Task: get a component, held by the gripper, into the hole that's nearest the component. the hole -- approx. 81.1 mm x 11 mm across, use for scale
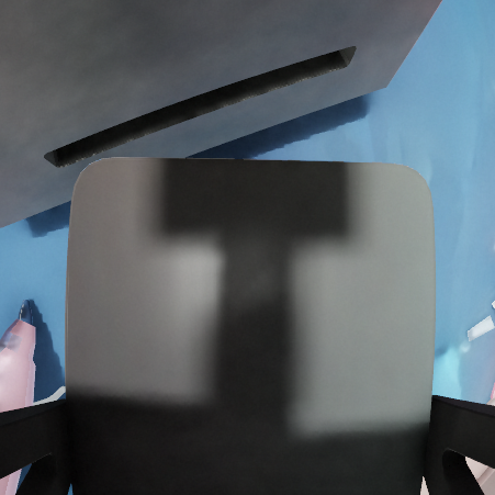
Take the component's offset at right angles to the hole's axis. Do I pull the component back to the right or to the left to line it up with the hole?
left
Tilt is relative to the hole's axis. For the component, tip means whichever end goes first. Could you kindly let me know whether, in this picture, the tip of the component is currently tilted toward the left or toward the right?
The tip is tilted toward the right.
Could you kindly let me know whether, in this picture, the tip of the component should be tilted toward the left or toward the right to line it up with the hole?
The tip should be tilted toward the left.
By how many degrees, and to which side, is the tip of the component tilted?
22° to the right
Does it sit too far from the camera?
No.
